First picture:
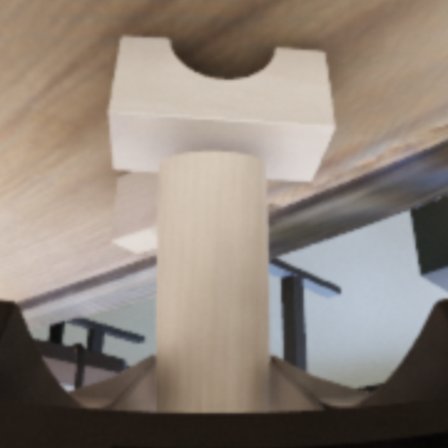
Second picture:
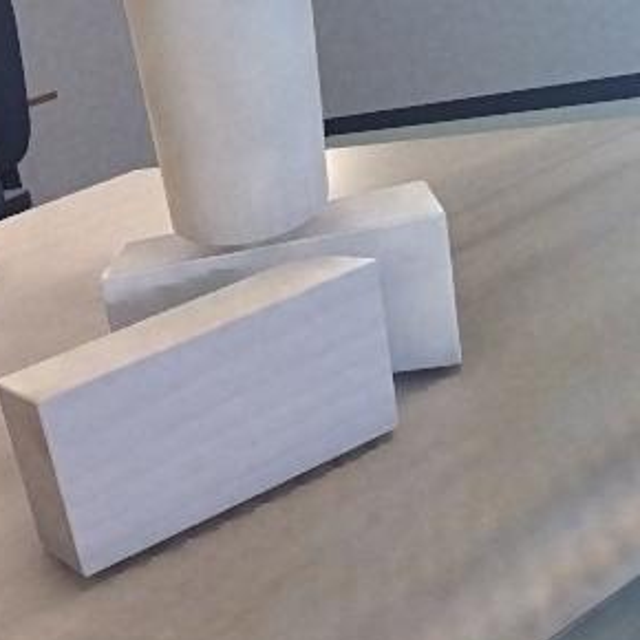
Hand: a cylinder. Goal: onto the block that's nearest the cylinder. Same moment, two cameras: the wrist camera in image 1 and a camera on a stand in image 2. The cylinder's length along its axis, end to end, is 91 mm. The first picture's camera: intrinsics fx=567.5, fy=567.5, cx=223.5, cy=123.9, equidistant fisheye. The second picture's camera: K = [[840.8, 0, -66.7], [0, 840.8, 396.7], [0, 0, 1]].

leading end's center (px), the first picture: [212, 166]
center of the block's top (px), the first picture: [218, 151]
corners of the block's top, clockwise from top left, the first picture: [106, 112], [337, 128], [312, 183], [112, 170]
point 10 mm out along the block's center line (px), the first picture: [217, 181]
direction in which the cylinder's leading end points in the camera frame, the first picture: [0.00, -0.94, 0.34]
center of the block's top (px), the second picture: [260, 228]
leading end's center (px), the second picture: [247, 205]
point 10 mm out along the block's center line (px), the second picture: [251, 180]
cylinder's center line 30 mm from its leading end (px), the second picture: [224, 59]
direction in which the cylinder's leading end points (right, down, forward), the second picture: [0.35, 0.76, 0.55]
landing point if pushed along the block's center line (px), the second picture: [251, 230]
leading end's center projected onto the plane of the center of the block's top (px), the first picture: [213, 151]
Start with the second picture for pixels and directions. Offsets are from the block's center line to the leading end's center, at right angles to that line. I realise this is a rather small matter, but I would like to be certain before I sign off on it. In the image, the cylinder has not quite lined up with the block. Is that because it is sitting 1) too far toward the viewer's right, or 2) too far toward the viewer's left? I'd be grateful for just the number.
2
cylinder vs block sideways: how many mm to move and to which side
2 mm, right
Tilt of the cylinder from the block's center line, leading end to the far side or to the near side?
far side
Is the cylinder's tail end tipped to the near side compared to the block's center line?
yes
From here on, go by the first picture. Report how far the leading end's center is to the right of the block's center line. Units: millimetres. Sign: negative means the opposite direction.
-2
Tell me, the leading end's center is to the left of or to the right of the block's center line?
left
